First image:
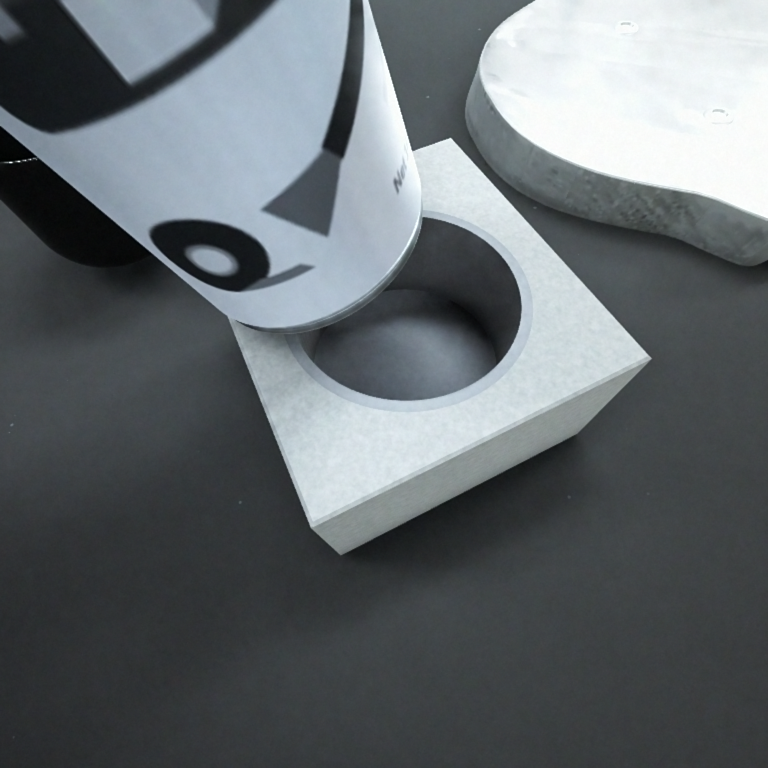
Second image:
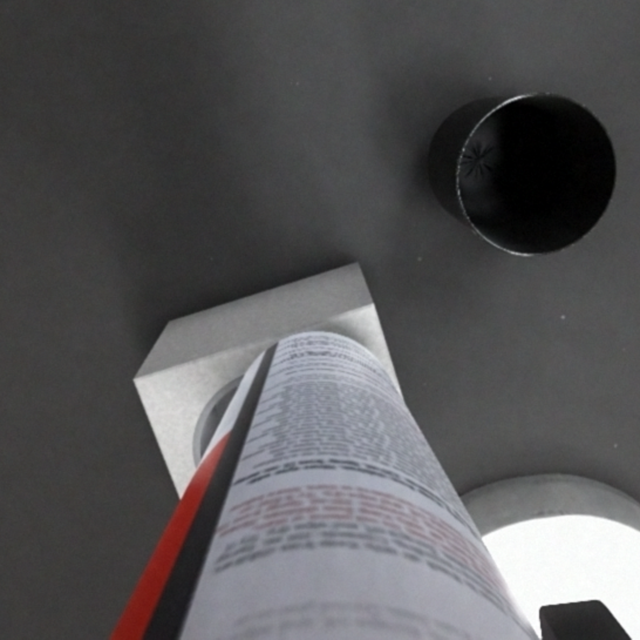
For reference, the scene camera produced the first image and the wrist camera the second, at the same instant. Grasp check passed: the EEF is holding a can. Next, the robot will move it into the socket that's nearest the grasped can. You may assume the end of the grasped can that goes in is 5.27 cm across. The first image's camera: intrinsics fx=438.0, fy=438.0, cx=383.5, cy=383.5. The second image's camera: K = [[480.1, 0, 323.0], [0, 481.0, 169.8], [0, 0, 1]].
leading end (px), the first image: (311, 234)
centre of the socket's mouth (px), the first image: (405, 297)
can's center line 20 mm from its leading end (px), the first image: (263, 161)
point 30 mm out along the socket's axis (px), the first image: (407, 188)
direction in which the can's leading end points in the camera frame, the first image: [0.30, 0.38, 0.88]
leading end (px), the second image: (316, 413)
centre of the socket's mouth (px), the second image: (277, 446)
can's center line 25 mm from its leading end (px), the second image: (316, 445)
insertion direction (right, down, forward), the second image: [-0.05, -0.13, 0.99]
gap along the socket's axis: 10.5 mm
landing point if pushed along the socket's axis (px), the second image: (315, 394)
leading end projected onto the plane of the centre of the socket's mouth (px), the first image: (319, 266)

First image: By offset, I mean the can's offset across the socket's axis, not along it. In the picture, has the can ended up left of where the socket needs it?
Yes

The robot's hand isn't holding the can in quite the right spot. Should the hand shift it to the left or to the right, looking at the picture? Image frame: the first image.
It should shift it to the right.

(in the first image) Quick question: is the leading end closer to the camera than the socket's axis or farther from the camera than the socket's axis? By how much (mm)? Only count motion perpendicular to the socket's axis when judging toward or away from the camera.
12.5 mm farther

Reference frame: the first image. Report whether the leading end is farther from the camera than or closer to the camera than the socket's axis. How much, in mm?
12.5 mm farther

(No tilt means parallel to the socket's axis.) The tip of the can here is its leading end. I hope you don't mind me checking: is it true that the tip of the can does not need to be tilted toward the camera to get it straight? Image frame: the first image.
No

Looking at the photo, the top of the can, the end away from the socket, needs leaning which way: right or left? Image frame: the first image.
right
